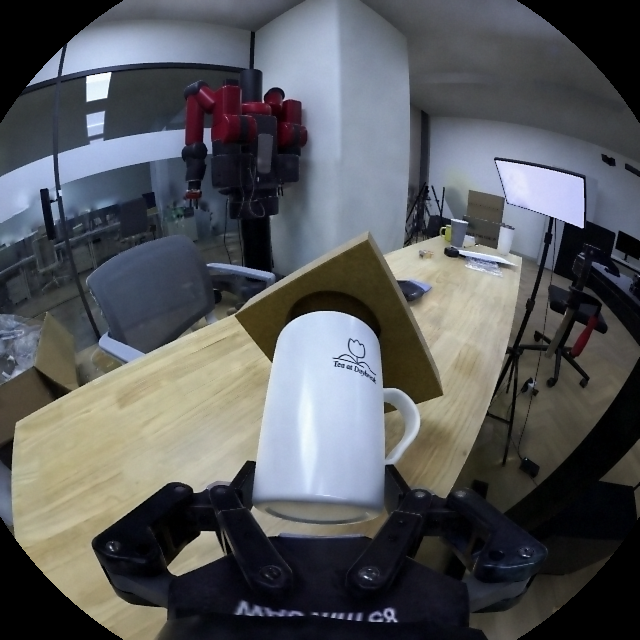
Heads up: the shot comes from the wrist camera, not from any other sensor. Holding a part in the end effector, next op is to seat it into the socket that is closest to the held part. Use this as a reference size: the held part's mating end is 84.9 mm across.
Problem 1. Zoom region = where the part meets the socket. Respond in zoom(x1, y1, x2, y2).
zoom(110, 160, 470, 520)
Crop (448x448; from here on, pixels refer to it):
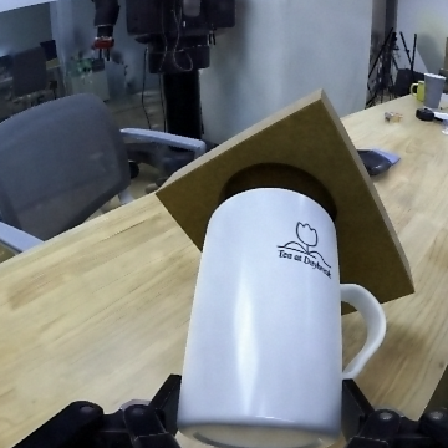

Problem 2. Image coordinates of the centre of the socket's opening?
(275, 218)

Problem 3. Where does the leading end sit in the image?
(271, 240)

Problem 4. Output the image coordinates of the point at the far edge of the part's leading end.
(258, 280)

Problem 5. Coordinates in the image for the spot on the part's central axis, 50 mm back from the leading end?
(267, 301)

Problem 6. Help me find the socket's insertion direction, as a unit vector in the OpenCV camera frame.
[0.20, -0.50, 0.84]

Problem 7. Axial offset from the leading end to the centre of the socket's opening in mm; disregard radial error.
24.8 mm

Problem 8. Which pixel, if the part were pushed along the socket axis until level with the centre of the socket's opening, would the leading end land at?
(277, 219)

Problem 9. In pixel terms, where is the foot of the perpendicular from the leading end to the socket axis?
(269, 239)

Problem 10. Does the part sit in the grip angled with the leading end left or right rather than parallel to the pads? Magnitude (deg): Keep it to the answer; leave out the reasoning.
right, 3°

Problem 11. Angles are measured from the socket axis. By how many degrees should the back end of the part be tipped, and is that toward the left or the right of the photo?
9°, toward the left.

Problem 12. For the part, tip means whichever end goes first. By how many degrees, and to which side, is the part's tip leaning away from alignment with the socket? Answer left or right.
9 degrees, left

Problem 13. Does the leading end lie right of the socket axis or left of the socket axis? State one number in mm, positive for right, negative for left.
1.2

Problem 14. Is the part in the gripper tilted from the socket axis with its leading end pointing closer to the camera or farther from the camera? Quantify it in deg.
closer, 3°

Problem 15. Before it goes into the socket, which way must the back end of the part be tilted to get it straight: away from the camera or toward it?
The back end must be tilted 3° toward the camera.

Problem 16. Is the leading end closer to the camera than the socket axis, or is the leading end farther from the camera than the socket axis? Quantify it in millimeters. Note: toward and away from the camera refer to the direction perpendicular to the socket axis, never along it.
farther, 0.6 mm
